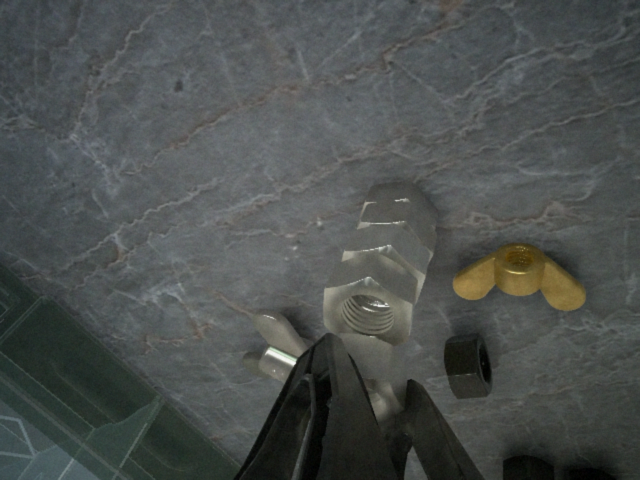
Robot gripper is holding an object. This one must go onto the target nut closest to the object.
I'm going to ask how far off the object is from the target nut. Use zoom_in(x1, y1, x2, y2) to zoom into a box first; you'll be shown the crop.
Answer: zoom_in(250, 230, 450, 430)
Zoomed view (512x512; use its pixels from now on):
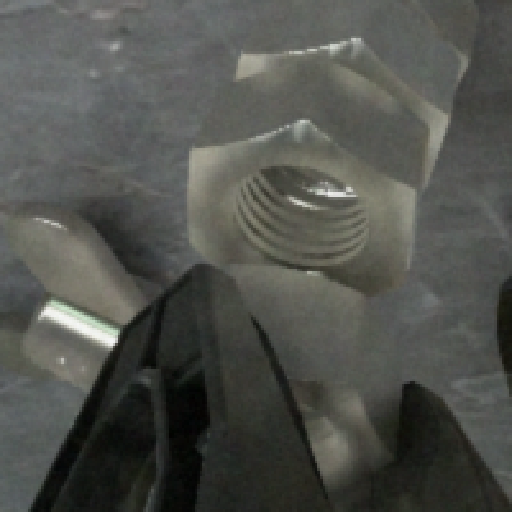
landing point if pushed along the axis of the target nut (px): (288, 305)
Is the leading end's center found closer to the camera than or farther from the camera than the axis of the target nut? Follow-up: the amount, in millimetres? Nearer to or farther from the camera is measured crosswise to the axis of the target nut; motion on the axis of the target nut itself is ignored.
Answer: farther, 11.4 mm
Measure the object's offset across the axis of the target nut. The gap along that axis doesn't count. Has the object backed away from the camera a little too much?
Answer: Yes
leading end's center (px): (281, 330)
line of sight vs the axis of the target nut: 44 degrees
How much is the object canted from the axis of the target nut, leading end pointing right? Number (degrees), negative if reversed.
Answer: -5
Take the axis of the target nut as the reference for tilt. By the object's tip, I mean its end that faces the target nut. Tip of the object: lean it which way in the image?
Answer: Right
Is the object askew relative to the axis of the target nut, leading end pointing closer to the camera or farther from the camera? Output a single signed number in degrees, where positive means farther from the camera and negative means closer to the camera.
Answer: -9
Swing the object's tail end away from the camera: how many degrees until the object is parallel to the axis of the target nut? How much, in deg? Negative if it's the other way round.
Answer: -9
